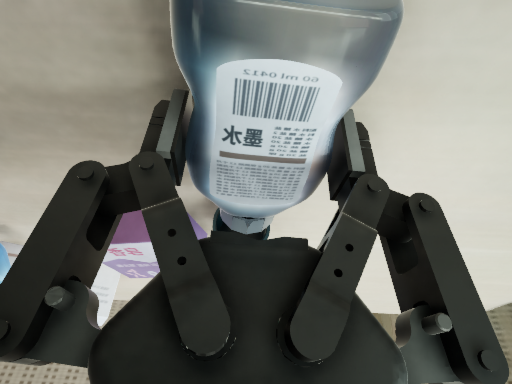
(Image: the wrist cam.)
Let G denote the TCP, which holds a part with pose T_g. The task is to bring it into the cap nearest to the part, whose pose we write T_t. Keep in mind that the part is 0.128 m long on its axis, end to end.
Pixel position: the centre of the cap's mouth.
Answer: (241, 223)
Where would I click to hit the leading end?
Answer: (247, 208)
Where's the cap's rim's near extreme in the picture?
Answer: (238, 247)
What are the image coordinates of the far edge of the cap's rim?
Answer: (244, 202)
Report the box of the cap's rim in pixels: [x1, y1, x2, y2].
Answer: [216, 202, 266, 247]
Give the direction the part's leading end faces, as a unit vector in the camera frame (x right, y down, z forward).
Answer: [-0.12, 0.54, 0.83]
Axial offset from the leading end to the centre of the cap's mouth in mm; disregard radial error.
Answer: 24.1 mm
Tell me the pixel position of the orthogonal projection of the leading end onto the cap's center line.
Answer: (244, 205)
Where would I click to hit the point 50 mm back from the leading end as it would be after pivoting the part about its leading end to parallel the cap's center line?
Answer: (255, 154)
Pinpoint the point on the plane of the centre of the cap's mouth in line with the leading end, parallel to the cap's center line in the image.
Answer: (244, 226)
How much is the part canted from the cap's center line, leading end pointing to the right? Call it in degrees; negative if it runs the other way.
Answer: -1
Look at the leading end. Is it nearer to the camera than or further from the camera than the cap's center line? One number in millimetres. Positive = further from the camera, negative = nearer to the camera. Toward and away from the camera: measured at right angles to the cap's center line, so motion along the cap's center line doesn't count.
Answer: -1.6
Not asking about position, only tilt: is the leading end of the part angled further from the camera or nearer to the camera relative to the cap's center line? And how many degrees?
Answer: Further, 1°
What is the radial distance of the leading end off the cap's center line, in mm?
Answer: 2.7 mm
